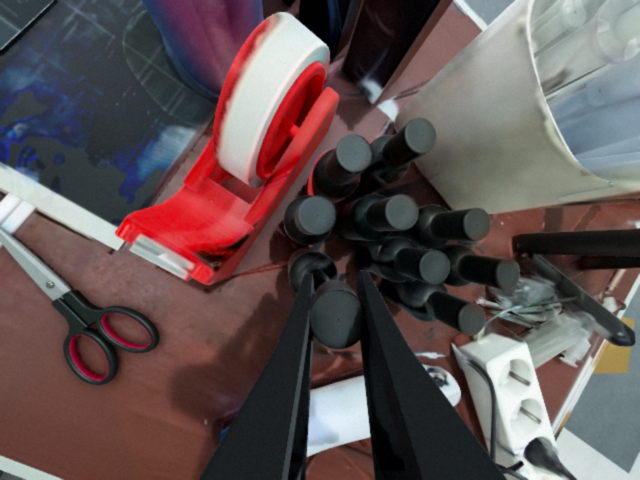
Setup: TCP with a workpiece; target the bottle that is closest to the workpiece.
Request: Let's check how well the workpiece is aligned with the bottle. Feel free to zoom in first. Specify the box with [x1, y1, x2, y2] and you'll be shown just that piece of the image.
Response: [290, 250, 390, 350]
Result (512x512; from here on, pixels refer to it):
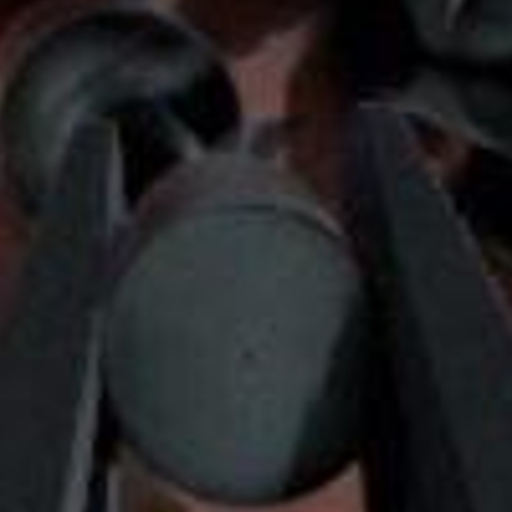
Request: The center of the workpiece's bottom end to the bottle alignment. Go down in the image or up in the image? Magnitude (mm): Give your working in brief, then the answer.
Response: Leading end at (228, 258), bottle at (166, 197)
Gap along the axis ≈ 11.3 mm
Pushed straight on, it lands at (202, 224)
Its miss has a component of 28.3 px down in the image
Scale that way ≈ 9.18 px/mm
Offset = 28.3 / 9.18 = 3.1 mm
So: 3.1 mm up
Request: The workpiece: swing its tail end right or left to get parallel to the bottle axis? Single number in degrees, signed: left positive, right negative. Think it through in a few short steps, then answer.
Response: Leading end at (228, 258)
20 mm back along its center line: (240, 321)
If it were straight, that would be at (293, 343)
The difference has a component of 51.0 px left
At about 12.47 px/mm, that's 51.0 / 12.47 = 4.1 mm
Its tail end leans asin(4.1 / 20) = 12° that way, so its leading end points right
So: -12
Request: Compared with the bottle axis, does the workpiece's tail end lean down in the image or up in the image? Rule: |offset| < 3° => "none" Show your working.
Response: Leading end at (228, 258)
20 mm back along its center line: (240, 321)
If it were straight, that would be at (293, 343)
The difference has a component of 23.4 px up in the image
At about 12.75 px/mm, that's 23.4 / 12.75 = 1.8 mm
Its tail end leans asin(1.8 / 20) = 5° that way, so its leading end points down in the image
So: up
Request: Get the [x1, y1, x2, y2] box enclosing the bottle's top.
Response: [125, 155, 206, 239]
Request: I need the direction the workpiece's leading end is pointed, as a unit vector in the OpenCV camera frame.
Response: [0.03, 0.06, 1.00]
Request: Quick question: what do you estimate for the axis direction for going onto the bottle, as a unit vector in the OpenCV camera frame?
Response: [-0.18, -0.03, 0.98]
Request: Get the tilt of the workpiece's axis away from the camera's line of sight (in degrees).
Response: 14
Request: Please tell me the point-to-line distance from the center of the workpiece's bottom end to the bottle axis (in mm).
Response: 5.1
